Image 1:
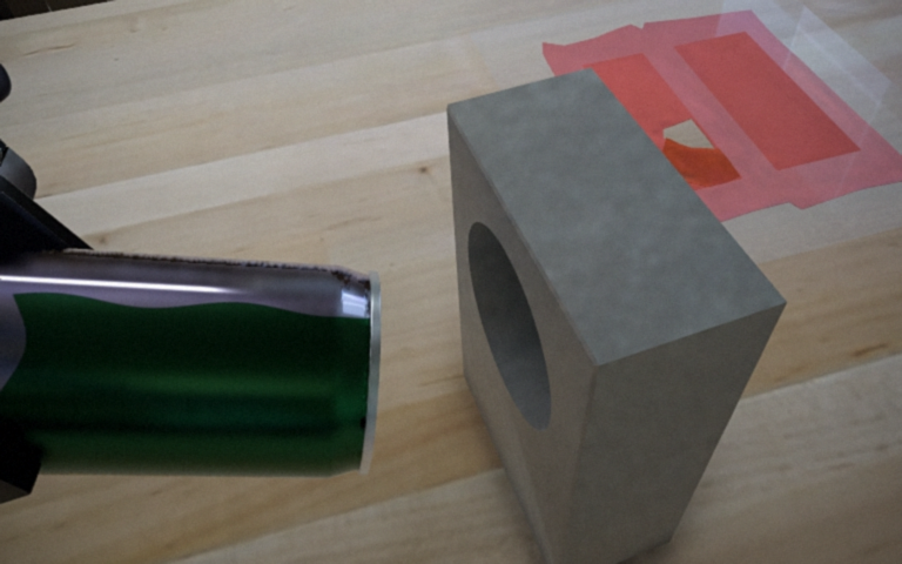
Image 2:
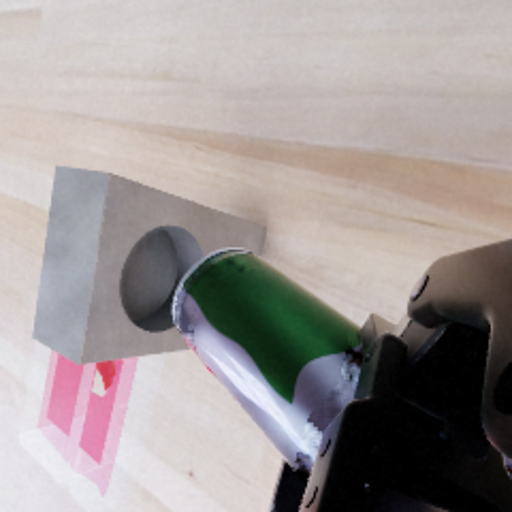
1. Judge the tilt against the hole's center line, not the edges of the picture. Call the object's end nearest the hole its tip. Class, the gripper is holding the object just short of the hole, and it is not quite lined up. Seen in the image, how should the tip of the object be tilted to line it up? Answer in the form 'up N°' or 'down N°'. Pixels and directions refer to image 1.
up 19.7°
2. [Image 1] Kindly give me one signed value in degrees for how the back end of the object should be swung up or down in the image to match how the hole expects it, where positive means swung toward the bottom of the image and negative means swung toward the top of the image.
+19.7°
